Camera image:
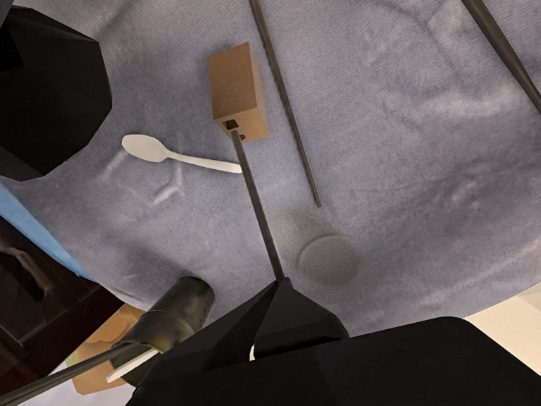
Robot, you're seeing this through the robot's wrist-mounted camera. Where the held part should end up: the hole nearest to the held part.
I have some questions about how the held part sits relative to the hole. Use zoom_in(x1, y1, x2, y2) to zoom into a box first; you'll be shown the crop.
zoom_in(190, 80, 290, 180)
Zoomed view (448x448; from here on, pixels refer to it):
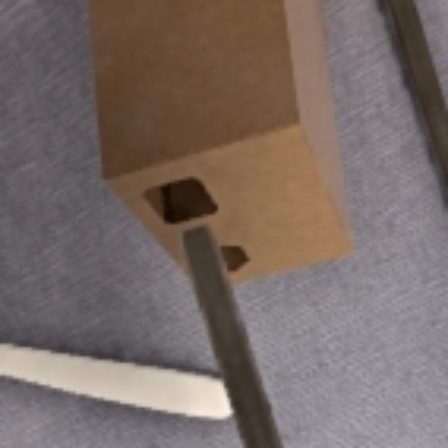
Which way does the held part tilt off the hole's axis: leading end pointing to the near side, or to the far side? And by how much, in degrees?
2° to the far side
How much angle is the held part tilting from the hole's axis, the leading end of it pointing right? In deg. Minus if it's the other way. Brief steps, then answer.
Leading end at (195, 233)
30 mm back along its center line: (245, 390)
If it were straight, that would be at (213, 398)
The difference has a component of 33.0 px right
At about 6.15 px/mm, that's 33.0 / 6.15 = 5.4 mm
Its tail end leans asin(5.4 / 30) = 10° that way, so its leading end points left
Answer: -10
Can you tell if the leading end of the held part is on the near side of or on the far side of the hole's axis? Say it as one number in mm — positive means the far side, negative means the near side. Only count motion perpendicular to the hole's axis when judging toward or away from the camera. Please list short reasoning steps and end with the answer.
Leading end at (195, 233), hole at (181, 201)
Gap along the axis ≈ 9.0 mm
Pushed straight in, it lands at (190, 186)
Its miss has a component of 15.3 px to the near side
Scale that way ≈ 3.73 px/mm
Offset = 15.3 / 3.73 = 4.1 mm
Answer: -4.1
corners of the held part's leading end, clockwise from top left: (175, 228), (207, 218), (215, 237), (184, 247)
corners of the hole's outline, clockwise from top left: (138, 191), (196, 175), (221, 211), (167, 226)
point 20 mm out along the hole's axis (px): (192, 305)
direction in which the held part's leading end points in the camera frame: [-0.31, -0.93, 0.17]
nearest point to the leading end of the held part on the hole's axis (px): (186, 247)
